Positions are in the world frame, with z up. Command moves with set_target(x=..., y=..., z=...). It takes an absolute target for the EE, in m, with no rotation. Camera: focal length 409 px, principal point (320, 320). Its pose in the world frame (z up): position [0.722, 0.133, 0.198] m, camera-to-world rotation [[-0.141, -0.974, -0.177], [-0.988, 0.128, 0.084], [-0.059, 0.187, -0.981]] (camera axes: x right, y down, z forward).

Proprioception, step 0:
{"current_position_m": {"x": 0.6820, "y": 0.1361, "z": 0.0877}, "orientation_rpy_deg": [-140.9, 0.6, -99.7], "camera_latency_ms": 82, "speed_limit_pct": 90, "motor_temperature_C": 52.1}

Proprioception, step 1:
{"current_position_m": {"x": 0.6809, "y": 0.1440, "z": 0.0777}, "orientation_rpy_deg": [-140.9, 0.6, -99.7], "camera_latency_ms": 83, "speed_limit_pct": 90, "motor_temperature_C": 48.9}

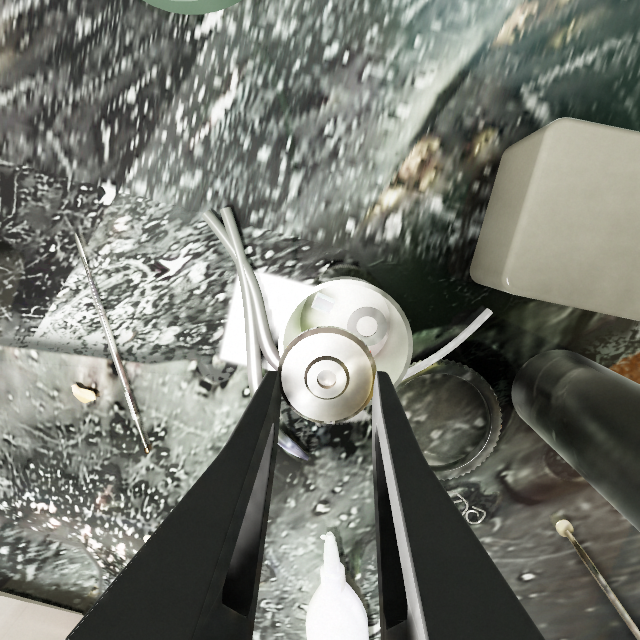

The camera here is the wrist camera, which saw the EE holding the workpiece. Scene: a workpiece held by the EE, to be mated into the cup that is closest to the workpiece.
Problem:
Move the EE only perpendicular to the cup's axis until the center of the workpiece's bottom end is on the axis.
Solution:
set_target(x=0.6752, y=0.1389, z=0.0777)

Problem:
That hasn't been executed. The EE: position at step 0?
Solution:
{"x": 0.6820, "y": 0.1361, "z": 0.0877}
